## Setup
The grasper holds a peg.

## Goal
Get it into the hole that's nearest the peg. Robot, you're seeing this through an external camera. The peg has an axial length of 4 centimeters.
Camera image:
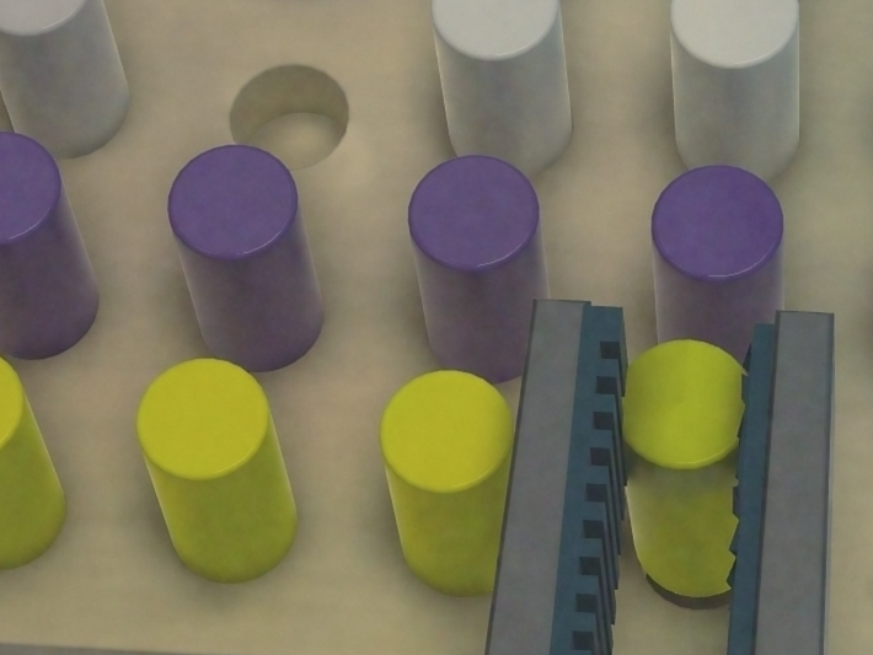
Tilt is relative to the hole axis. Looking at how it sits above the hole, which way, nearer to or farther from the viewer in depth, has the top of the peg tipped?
Toward the viewer
